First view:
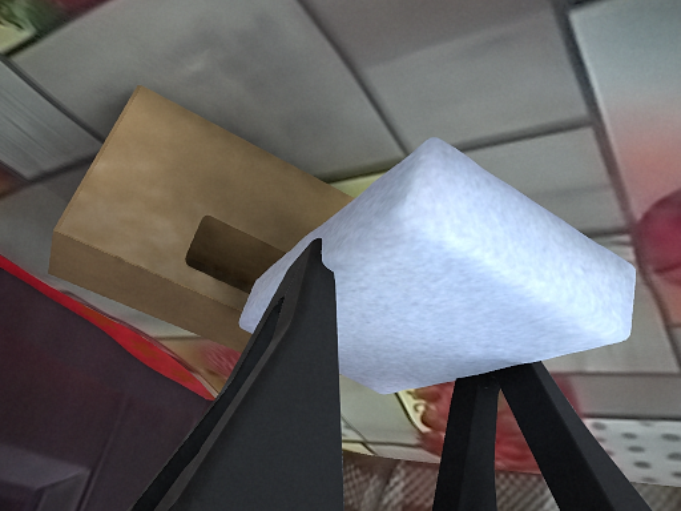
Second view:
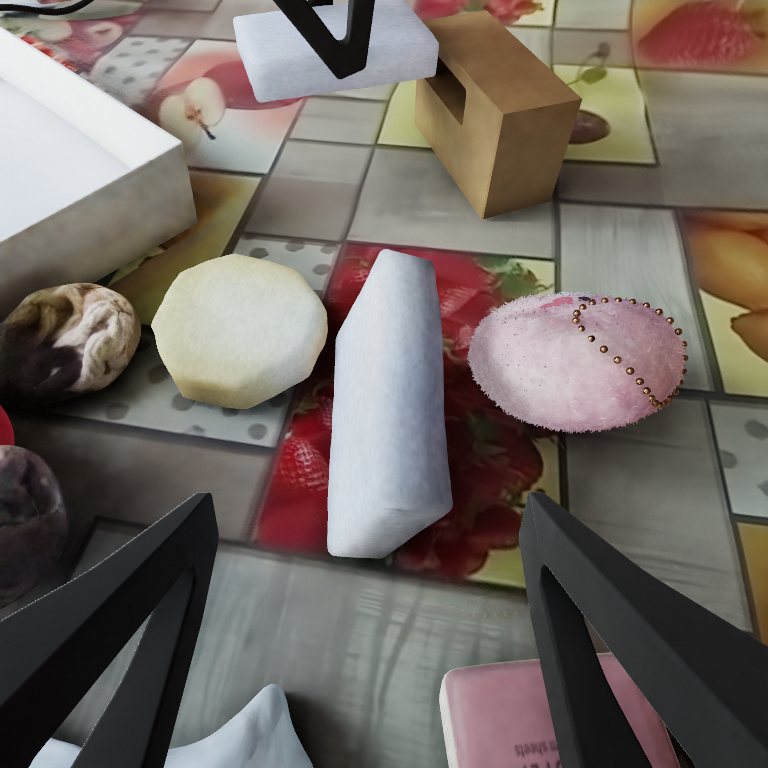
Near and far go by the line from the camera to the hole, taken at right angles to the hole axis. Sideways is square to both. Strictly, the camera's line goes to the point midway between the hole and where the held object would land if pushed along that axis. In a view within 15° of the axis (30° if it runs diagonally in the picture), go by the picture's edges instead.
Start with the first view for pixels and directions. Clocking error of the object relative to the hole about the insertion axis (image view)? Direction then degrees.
CW 2 deg
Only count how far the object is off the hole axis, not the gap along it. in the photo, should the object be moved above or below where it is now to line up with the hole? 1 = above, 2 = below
1
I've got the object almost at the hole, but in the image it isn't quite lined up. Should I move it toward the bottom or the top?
top
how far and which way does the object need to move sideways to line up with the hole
14.0 mm left
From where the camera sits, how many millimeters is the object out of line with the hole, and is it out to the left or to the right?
14.0 mm, to the right
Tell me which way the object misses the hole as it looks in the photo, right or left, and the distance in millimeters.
Right, 14.0 millimeters
